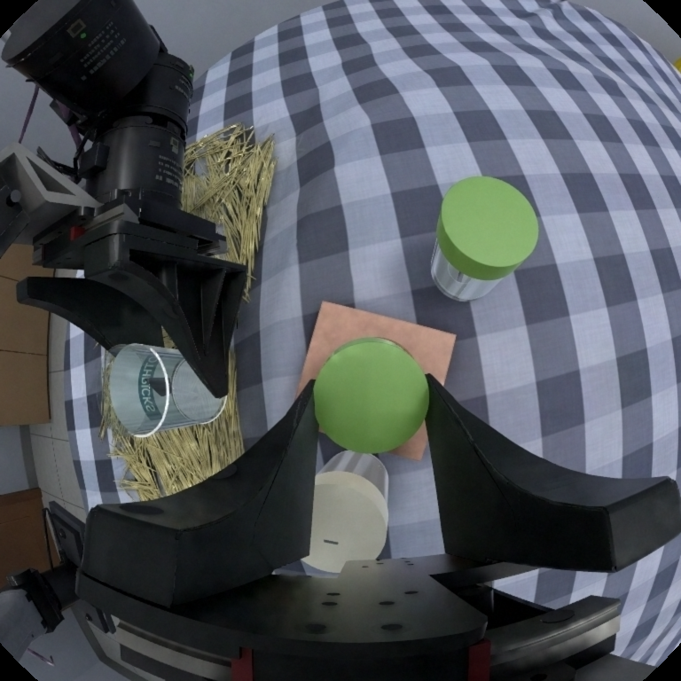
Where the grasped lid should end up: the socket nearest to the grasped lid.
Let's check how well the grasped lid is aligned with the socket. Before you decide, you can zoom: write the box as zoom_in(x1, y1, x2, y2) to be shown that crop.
zoom_in(280, 290, 440, 450)
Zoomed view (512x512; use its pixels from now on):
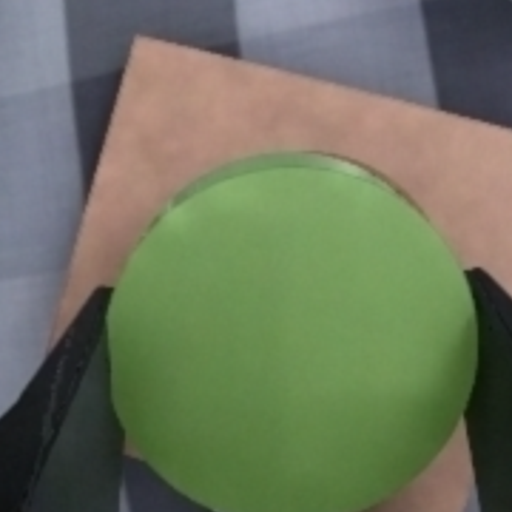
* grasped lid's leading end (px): [287, 315]
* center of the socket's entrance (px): [304, 295]
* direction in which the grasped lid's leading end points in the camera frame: [0.06, -0.10, 0.99]
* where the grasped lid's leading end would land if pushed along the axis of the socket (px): [303, 307]
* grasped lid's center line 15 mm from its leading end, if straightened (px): [277, 319]
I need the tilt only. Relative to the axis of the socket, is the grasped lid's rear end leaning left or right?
right
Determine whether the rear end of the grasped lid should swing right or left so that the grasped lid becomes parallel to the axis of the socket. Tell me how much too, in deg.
7° left
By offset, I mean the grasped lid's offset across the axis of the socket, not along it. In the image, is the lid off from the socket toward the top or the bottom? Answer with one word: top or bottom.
bottom
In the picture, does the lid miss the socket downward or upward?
It misses downward in the picture.
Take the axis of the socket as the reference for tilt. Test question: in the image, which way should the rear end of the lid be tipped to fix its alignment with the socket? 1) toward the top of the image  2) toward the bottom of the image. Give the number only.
1
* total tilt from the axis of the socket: 14°
